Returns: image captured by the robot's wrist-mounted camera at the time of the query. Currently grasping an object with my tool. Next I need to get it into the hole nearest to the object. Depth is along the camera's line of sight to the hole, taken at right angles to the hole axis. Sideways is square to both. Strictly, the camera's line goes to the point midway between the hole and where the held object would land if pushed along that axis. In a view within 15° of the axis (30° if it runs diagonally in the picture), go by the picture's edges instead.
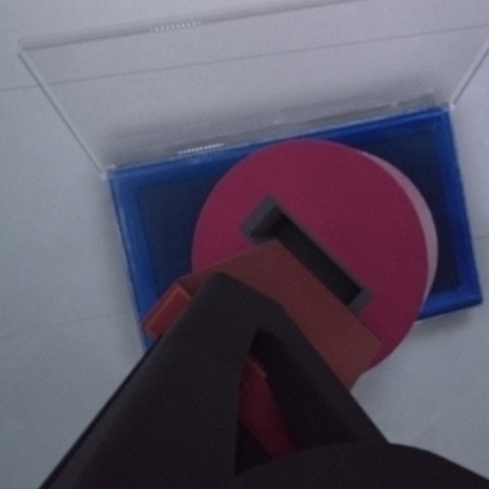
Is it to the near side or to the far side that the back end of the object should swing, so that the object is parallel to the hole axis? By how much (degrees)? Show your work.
Leading end at [315, 304]
30 mm back along its center line: [261, 348]
If it were straight, that would be at [271, 335]
The difference has a component of 15.6 px to the far side
At about 5.5 px/mm, that's 15.6 / 5.5 = 2.8 mm
Its back end leans asin(2.8 / 30) = 5° that way, so its leading end points to the near side
Final answer: 5 degrees to the near side

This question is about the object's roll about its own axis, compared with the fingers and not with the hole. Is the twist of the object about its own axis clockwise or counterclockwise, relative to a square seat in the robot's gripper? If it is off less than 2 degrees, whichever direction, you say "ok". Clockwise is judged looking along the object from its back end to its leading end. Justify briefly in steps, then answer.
Across its leading end, its midline runs from [264, 254] to [368, 357]
Square in the fingers, that would run from [265, 253] to [367, 358]
So it's rolled about 1° counterclockwise
Final answer: ok

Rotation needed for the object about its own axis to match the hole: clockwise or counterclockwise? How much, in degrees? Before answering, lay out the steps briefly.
Across its leading end, its midline runs from [264, 254] to [368, 357]
Matched to the hole, that would run from [264, 254] to [368, 357]
So it's rolled about 0°
Final answer: 0 degrees

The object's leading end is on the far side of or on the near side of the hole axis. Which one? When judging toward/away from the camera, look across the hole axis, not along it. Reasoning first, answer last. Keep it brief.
Leading end at [315, 304], hole at [304, 261]
Gap along the axis ≈ 27.8 mm
Pushed straight in, it lands at [342, 285]
Its miss has a component of 22.0 px to the near side
Scale that way ≈ 3.65 px/mm
Offset = 22.0 / 3.65 = 6.0 mm
Final answer: near side
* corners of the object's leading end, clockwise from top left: [278, 238], [384, 340], [353, 373], [250, 270]
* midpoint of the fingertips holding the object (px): [225, 312]
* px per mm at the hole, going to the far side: 3.6
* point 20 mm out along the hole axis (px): [281, 270]
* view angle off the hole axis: 17 degrees
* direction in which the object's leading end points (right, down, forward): [0.28, -0.04, 0.96]
